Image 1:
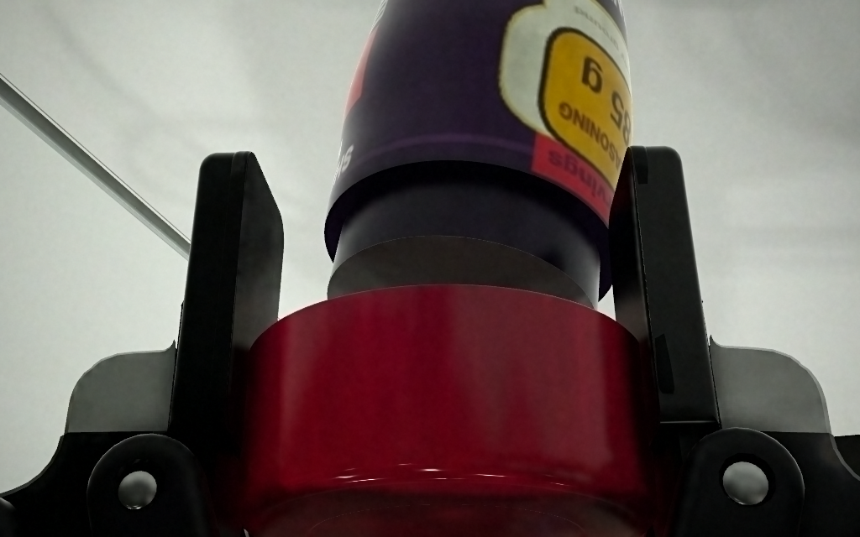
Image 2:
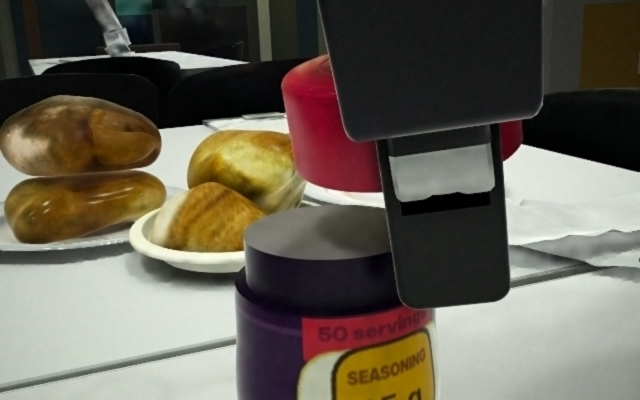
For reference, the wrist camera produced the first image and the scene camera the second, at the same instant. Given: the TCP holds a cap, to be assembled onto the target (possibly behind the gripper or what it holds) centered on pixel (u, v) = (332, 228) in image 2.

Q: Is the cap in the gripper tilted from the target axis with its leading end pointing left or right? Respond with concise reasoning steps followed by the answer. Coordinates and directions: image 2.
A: Leading end at (406, 148)
10 mm back along its center line: (400, 105)
If it were straight, that would be at (405, 104)
The difference has a component of 5.6 px left
At about 4.56 px/mm, that's 5.6 / 4.56 = 1.2 mm
Its tail end leans asin(1.2 / 10) = 7° that way, so its leading end points right
=> right
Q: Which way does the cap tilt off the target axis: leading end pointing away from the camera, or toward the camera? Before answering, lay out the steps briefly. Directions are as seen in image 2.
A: If it were straight, the cap would be seen about 79° from end-on
It's seen about 71° from end-on
Its tail end leans 79 - 71 = 8° toward the camera, so its leading end points away from the camera
=> away
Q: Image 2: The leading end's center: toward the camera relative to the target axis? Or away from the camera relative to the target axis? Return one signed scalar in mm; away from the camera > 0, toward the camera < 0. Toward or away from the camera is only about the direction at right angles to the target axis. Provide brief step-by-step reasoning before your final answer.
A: Image 2: leading end at (406, 148), target at (332, 228)
Image 1: leading end at (445, 371), target at (460, 317)
Let g be the gap along the axis, d the offset away from image 2's camera, and s the offset to the right in image 2
s ≈ 17.4 mm
In image 2 it looks 17.4 mm out along the axis: 0.95 g + 0.3 d - 0.02 s = 17.4
In image 1 it looks -0.9 mm across the axis (right is positive): -0.99 d - 0.13 s = -0.9
Solving: g = 19.1 mm, d = -1.4 mm
=> -1.4
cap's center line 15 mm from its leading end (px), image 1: (446, 485)
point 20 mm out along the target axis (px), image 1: (442, 434)
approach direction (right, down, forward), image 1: [0.14, -0.82, 0.56]
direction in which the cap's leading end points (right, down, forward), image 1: [0.00, -0.88, 0.47]
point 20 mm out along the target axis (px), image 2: (329, 145)
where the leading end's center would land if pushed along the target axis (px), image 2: (406, 229)
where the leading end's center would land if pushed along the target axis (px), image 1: (463, 252)
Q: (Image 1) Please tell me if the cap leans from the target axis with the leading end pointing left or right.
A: left
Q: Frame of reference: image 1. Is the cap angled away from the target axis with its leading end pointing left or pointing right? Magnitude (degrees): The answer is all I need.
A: 8° left
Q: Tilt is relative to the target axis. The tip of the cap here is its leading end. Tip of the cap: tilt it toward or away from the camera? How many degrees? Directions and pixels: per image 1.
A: Away, 6°
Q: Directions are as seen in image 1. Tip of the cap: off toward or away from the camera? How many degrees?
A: Toward, 6°
